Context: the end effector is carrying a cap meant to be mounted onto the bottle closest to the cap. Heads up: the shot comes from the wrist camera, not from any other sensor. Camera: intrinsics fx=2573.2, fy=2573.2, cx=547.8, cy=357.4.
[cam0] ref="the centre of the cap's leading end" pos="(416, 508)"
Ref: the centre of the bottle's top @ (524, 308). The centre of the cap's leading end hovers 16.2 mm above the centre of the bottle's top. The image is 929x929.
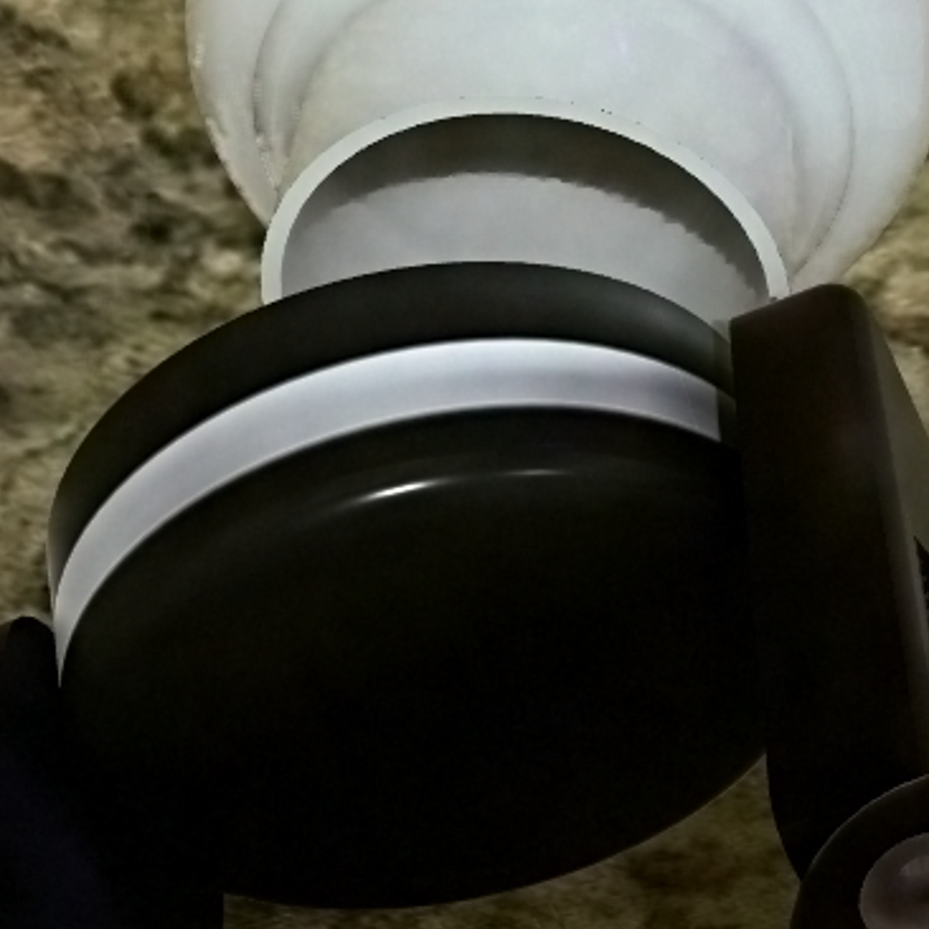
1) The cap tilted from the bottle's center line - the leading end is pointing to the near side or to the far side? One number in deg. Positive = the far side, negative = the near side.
-4
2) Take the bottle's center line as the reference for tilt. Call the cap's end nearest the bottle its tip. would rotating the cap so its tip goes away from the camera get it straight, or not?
yes
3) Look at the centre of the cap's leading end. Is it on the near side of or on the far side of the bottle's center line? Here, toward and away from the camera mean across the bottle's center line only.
Far side
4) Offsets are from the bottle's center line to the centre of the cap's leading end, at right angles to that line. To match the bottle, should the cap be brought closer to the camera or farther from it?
Closer
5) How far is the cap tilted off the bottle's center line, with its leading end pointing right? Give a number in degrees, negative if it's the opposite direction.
-18
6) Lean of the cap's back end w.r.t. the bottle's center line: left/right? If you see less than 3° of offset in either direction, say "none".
Right
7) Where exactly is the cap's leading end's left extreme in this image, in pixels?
(45, 537)
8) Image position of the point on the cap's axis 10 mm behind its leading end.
(448, 657)
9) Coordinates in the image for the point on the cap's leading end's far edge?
(378, 714)
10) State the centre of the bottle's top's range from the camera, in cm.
15.3 cm
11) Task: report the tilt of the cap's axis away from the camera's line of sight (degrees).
53°
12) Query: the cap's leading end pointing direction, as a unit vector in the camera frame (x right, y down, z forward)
[-0.20, -0.75, 0.64]
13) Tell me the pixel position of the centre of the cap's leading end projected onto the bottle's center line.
(493, 506)
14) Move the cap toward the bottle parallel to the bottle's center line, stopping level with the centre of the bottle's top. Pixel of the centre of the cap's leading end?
(453, 311)
